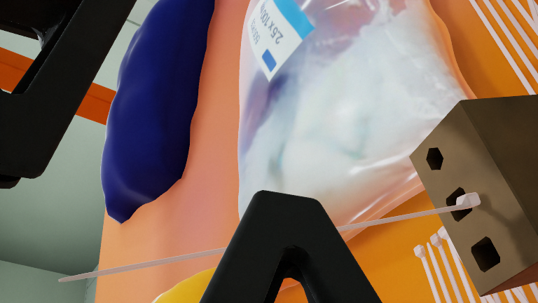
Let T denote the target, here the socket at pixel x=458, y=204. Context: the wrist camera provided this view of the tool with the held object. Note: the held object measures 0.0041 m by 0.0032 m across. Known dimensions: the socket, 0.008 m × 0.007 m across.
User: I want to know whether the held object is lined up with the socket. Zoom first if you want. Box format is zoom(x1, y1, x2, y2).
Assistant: zoom(338, 100, 538, 300)
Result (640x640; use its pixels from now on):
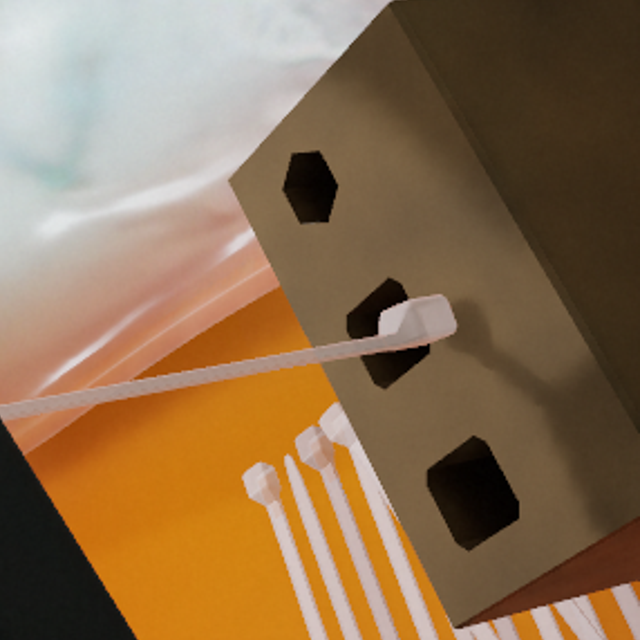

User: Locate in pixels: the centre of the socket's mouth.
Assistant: x=387, y=333

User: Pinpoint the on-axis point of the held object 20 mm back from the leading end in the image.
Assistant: x=235, y=355

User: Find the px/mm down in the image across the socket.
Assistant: 12.4

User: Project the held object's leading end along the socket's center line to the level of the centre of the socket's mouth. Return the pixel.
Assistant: x=452, y=316

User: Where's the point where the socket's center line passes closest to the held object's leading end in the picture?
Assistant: x=373, y=336

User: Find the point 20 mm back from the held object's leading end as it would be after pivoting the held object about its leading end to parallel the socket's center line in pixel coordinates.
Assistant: x=233, y=354

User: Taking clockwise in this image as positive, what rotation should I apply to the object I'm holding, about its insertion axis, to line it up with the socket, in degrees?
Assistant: -13°

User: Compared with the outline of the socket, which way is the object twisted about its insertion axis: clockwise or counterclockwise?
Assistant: It's twisted clockwise.

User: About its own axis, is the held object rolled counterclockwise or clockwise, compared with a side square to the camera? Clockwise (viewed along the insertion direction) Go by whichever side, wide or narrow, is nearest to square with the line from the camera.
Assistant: Counterclockwise

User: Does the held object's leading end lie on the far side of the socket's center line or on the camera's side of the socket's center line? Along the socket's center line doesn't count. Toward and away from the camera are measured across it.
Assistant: Camera's side

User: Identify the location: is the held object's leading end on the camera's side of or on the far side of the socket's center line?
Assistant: Camera's side
